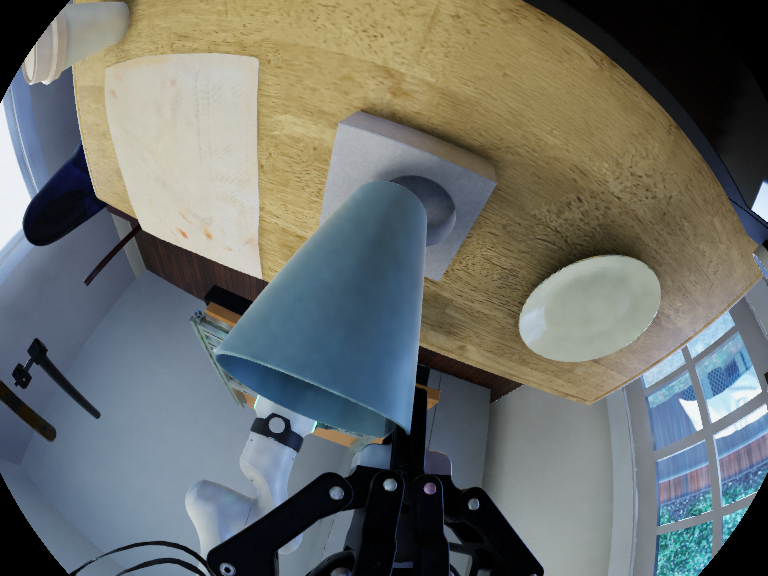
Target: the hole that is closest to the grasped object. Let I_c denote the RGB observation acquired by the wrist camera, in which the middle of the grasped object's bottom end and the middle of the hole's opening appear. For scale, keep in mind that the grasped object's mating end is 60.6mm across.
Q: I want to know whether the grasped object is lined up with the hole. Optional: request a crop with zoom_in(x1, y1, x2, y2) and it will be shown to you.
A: zoom_in(140, 80, 550, 490)
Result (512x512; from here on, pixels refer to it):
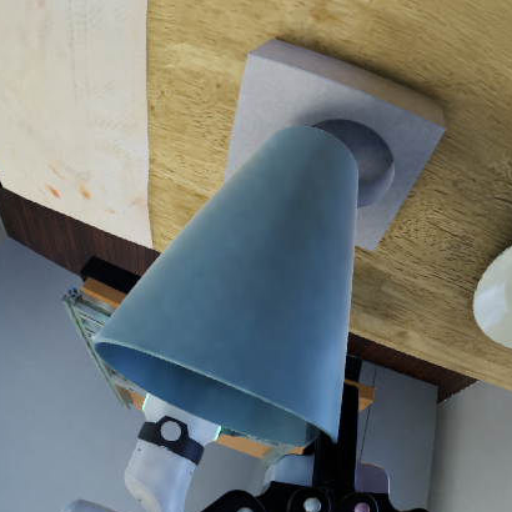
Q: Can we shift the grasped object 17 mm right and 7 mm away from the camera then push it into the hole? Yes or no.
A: No. Swing the grasped object's back end 8 deg toward the camera, pivoting on its leading end. Then make that move, and push it straight in.
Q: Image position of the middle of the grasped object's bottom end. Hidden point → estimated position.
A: [309, 167]
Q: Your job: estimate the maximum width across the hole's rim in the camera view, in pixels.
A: 104 px
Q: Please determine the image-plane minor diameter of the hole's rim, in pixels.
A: 88 px
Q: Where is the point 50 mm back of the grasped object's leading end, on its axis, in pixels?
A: [278, 236]
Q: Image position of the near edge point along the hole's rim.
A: [360, 123]
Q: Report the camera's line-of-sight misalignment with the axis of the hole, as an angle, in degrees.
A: 31 deg
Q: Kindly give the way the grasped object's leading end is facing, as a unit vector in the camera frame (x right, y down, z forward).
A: [0.27, -0.77, 0.58]
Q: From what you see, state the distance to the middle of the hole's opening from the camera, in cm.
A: 21.7 cm
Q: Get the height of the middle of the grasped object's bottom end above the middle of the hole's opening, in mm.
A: 24 mm
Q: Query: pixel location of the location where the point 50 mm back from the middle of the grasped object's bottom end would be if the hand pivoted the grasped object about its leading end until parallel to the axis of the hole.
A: [281, 227]
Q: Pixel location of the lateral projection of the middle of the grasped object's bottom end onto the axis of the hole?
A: [335, 188]
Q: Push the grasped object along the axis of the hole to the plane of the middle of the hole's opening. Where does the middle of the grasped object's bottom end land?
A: [318, 146]
